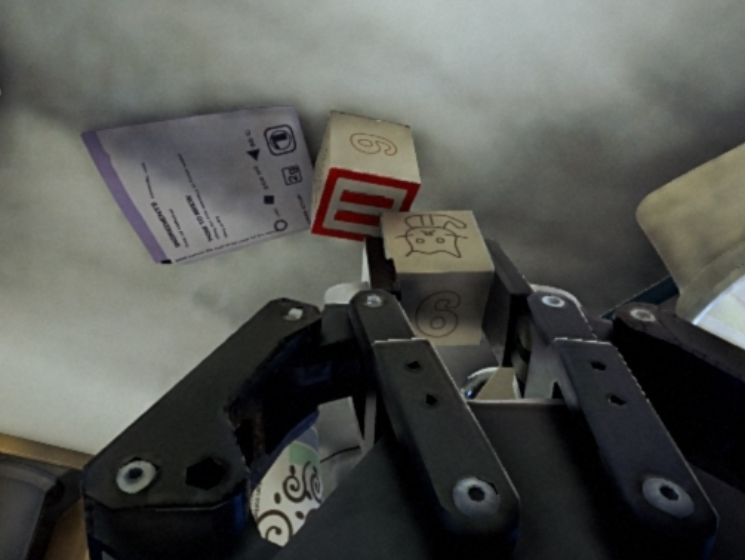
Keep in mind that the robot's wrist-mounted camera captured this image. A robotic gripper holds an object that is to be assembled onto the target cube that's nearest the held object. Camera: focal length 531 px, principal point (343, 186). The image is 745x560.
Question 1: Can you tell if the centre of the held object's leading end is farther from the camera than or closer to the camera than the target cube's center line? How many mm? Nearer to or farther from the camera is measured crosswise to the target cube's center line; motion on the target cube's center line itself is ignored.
farther, 17.7 mm
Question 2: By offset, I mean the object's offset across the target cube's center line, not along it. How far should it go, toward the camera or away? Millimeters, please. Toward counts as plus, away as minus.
+17.7 mm
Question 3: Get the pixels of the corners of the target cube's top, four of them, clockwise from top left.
(329, 167), (422, 184), (393, 247), (309, 234)
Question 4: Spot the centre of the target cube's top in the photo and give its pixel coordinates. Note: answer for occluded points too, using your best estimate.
(363, 210)
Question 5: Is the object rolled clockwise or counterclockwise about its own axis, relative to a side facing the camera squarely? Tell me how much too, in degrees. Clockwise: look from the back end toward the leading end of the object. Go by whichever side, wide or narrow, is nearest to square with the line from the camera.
clockwise, 14°
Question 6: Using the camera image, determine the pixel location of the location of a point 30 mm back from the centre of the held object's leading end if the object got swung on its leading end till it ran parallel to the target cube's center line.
(435, 323)
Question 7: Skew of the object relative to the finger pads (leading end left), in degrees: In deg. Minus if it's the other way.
0
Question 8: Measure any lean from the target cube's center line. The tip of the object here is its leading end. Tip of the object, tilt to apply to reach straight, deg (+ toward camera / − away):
10°
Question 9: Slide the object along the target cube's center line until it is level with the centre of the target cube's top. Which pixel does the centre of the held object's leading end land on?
(421, 241)
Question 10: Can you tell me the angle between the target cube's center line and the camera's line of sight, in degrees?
44°
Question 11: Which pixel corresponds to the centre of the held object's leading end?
(422, 247)
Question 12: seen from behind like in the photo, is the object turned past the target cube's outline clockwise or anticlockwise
anticlockwise
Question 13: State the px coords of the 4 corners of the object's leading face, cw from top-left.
(379, 211), (471, 209), (462, 279), (377, 281)
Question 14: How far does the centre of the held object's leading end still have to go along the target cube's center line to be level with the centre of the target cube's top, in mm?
2.6 mm
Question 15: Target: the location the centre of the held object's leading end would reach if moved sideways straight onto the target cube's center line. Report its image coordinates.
(364, 216)
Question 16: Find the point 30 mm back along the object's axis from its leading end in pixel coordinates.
(437, 311)
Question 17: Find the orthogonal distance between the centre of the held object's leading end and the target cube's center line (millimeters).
25.0 mm
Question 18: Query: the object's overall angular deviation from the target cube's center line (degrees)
10°
